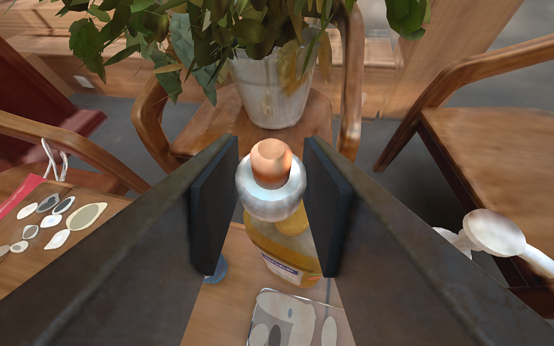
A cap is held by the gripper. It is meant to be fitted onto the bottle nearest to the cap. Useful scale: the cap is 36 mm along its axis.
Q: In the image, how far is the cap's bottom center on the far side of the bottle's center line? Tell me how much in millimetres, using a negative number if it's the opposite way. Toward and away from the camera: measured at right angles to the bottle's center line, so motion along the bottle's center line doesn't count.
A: -2.3

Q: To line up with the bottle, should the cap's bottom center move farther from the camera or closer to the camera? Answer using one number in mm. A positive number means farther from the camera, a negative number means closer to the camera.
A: +2.3

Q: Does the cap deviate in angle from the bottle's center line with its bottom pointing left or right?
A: Left

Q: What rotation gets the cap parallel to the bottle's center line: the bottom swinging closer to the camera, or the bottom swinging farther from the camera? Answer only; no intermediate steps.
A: Closer

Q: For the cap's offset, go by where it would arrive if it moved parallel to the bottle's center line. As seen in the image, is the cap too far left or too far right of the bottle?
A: Too far left

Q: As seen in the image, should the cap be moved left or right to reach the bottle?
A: Right
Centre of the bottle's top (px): (291, 209)
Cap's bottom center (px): (271, 192)
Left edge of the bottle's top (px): (272, 211)
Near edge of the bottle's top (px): (293, 228)
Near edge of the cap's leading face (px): (272, 222)
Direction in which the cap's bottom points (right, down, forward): [-0.03, 0.50, 0.86]
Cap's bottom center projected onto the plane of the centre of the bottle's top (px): (275, 214)
